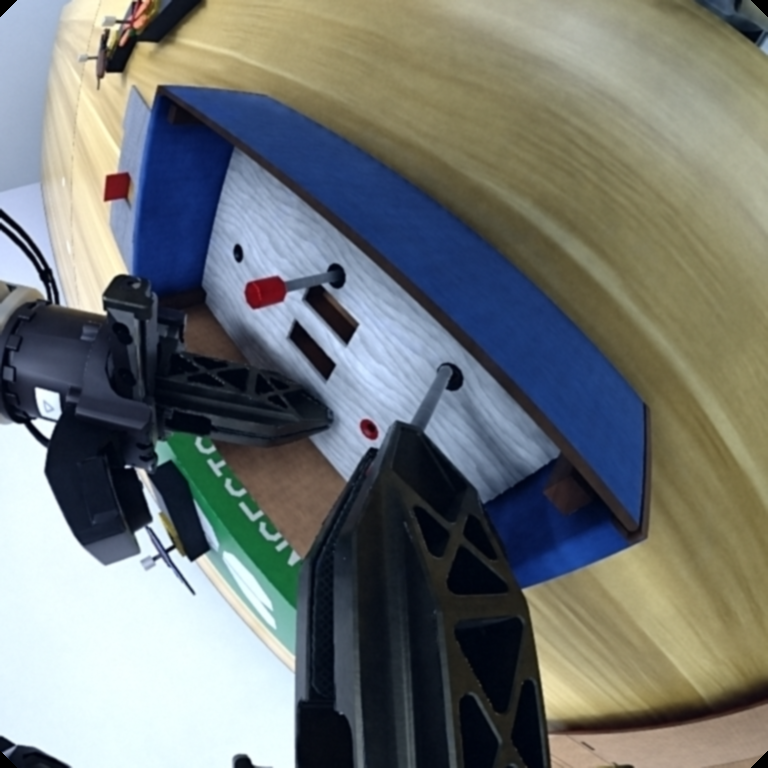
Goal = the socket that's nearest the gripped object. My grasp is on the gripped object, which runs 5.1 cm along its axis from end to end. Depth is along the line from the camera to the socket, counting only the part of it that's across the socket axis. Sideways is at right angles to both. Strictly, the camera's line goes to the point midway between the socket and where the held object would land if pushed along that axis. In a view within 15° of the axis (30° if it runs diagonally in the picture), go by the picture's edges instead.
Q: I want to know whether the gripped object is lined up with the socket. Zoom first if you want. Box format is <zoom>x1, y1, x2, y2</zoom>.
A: <zoom>360, 300, 480, 420</zoom>
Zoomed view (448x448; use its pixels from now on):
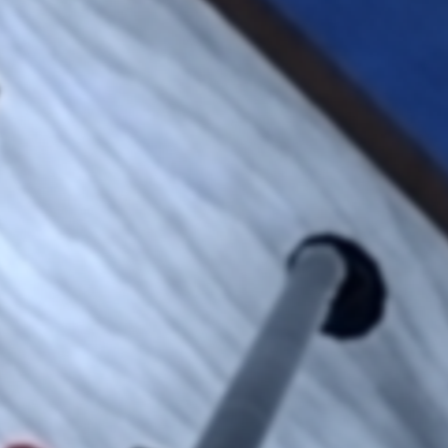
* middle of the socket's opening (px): (335,287)
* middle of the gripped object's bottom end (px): (327,252)
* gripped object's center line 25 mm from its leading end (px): (242,420)
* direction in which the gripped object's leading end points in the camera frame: [0.37, -0.49, 0.79]
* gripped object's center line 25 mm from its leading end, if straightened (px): (157,370)
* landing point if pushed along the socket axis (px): (362,228)
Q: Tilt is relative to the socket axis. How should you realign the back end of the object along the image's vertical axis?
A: Tilt it up
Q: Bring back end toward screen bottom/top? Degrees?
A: Toward screen top, 14°
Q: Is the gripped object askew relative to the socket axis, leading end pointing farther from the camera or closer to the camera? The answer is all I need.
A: farther
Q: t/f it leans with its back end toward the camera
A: true
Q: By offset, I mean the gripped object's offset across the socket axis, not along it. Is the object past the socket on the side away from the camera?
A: No
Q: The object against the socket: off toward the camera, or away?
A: toward the camera
